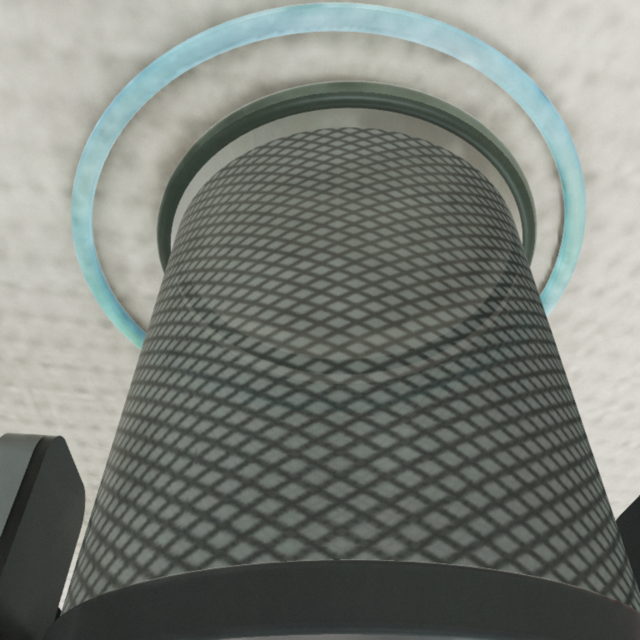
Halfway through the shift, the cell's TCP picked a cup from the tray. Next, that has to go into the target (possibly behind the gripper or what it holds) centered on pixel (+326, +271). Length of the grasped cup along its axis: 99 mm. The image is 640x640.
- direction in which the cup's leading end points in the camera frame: [0.01, -0.73, 0.68]
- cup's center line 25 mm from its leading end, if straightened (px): x=346, y=327
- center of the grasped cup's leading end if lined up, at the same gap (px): x=326, y=279
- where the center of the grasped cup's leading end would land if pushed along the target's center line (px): x=344, y=244

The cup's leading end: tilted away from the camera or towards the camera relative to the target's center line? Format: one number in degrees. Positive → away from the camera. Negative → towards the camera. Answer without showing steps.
-1

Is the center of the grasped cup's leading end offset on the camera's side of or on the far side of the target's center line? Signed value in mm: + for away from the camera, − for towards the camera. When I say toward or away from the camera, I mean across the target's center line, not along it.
-8.8
